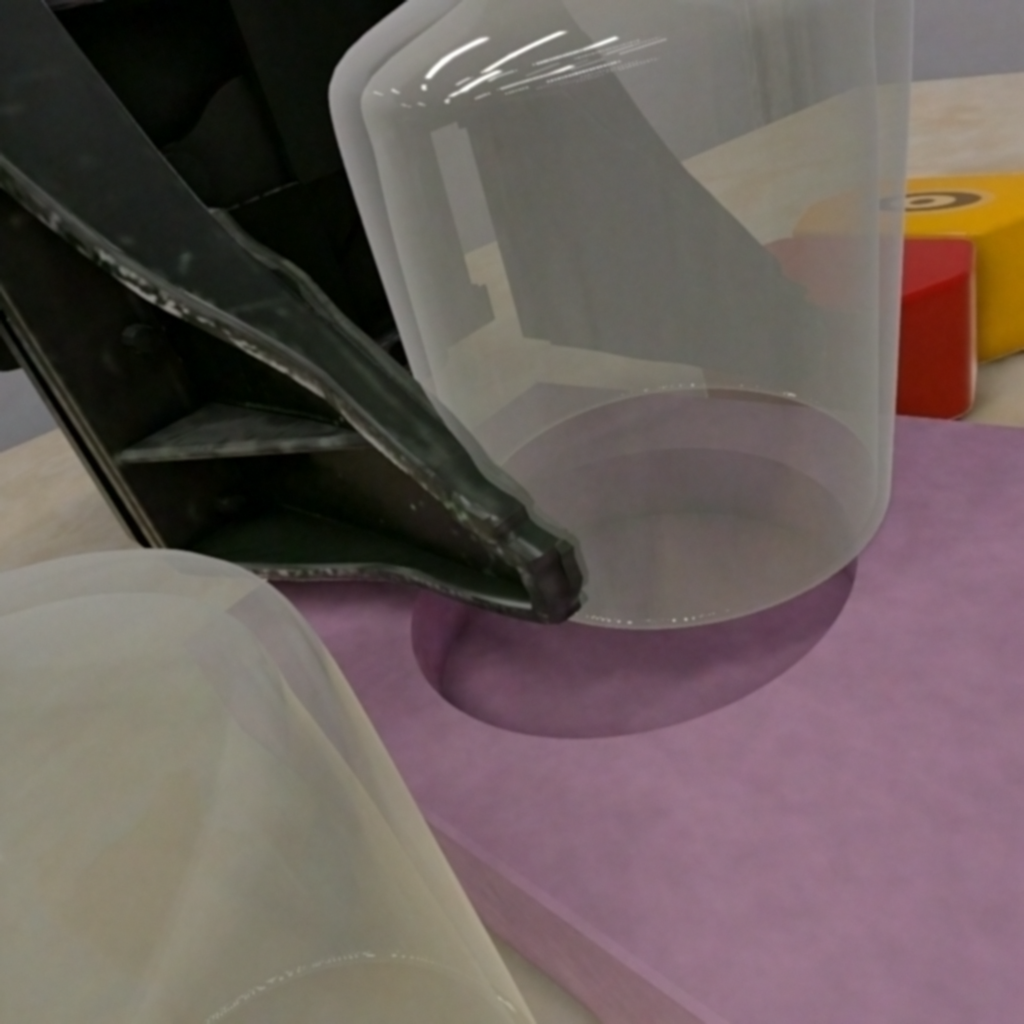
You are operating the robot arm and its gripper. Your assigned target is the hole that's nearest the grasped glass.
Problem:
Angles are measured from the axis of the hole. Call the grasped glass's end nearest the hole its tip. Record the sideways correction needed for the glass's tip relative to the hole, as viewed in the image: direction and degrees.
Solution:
Right, 4°
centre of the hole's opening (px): x=618, y=564
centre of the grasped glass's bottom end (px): x=665, y=485
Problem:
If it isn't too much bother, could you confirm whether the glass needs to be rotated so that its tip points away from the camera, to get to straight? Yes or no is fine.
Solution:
No
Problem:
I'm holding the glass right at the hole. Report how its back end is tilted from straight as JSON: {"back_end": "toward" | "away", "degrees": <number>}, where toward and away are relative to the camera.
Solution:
{"back_end": "toward", "degrees": 3}
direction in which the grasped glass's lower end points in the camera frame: [0.22, 0.80, 0.56]
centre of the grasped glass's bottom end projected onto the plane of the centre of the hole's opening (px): x=669, y=504
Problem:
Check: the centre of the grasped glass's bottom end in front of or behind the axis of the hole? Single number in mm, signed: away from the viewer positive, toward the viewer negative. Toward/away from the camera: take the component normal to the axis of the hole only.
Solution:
12.9
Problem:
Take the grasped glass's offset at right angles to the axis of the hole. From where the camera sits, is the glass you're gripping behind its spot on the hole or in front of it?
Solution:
Behind
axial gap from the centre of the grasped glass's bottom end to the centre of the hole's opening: 4.0 mm
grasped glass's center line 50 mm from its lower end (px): x=621, y=175
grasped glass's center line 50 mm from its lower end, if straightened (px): x=590, y=179
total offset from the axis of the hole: 16.6 mm
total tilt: 6°
